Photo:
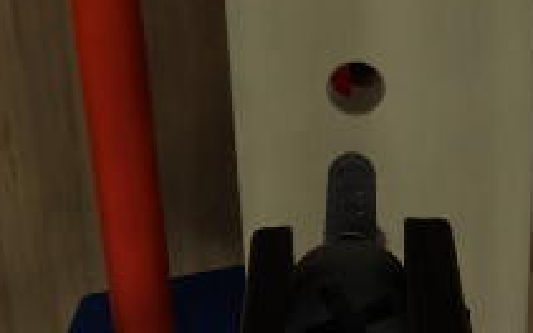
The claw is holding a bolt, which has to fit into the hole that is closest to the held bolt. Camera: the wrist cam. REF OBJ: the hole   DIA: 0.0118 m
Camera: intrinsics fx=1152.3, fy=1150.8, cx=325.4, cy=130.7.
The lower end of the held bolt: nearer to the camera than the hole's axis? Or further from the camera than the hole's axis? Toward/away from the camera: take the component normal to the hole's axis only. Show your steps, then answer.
Leading end at (352,163), hole at (356,88)
Gap along the axis ≈ 41.3 mm
Pushed straight in, it lands at (354,82)
Its miss has a component of 6.4 px nearer to the camera
Scale that way ≈ 4.12 px/mm
Offset = 6.4 / 4.12 = 1.6 mm
Answer: Nearer

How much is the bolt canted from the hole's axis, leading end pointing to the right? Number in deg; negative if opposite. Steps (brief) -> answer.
Leading end at (352,163)
50 mm back along its center line: (349,321)
If it were straight, that would be at (348,308)
The difference has a component of 1.0 px to the right
At about 6.55 px/mm, that's 1.0 / 6.55 = 0.2 mm
Its back end leans asin(0.2 / 50) = 0° that way
Answer: 0

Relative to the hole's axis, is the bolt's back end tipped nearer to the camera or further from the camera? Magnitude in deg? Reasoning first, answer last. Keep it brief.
Leading end at (352,163)
50 mm back along its center line: (349,321)
If it were straight, that would be at (348,308)
The difference has a component of 12.9 px further from the camera
At about 5.51 px/mm, that's 12.9 / 5.51 = 2.3 mm
Its back end leans asin(2.3 / 50) = 3° that way, so its leading end points nearer to the camera
Answer: Further, 3°
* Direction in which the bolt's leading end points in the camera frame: [0.03, -0.46, 0.89]
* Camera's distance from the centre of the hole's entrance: 25.9 cm
